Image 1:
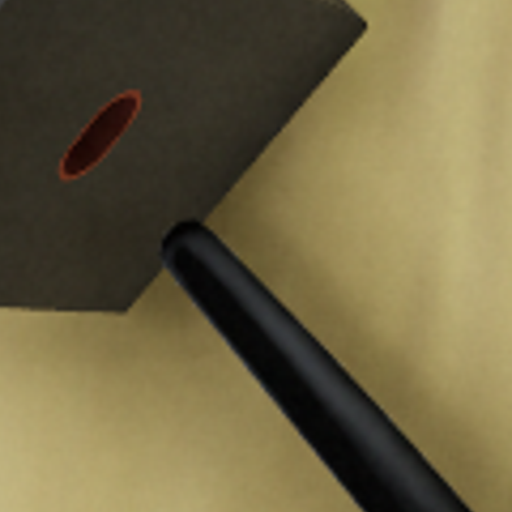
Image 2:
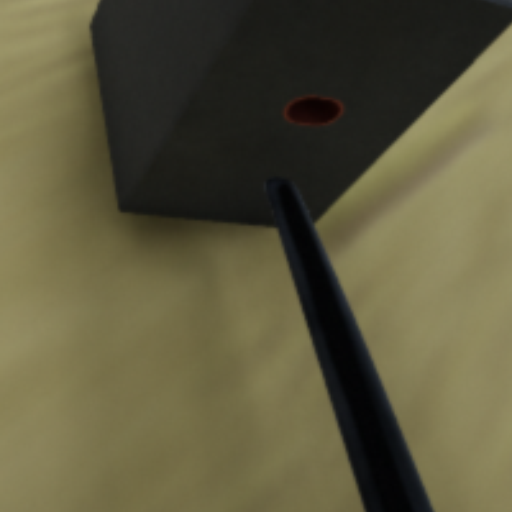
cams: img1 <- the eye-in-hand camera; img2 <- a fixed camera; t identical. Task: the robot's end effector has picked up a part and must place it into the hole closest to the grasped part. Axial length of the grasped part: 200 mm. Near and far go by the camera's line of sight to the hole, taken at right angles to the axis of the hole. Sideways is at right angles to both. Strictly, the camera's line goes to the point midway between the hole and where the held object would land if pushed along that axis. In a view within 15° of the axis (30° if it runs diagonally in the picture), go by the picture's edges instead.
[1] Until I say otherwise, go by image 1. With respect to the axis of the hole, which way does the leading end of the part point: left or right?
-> right

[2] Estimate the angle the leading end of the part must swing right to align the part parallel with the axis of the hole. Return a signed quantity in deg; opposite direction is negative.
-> -3

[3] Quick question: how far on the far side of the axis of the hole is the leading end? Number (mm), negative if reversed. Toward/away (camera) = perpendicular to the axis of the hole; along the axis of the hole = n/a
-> 7.8

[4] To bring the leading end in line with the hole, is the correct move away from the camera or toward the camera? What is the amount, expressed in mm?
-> toward, 7.8 mm
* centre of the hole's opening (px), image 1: (99, 136)
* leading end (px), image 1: (171, 229)
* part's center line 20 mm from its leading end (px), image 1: (338, 427)
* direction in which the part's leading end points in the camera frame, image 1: [-0.63, -0.74, 0.22]
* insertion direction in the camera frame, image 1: [-0.68, -0.71, 0.20]
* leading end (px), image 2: (277, 179)
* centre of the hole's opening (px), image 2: (313, 111)
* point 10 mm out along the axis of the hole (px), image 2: (342, 173)
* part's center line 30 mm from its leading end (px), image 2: (366, 428)
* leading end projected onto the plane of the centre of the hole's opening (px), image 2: (264, 144)
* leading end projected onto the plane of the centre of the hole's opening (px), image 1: (122, 178)
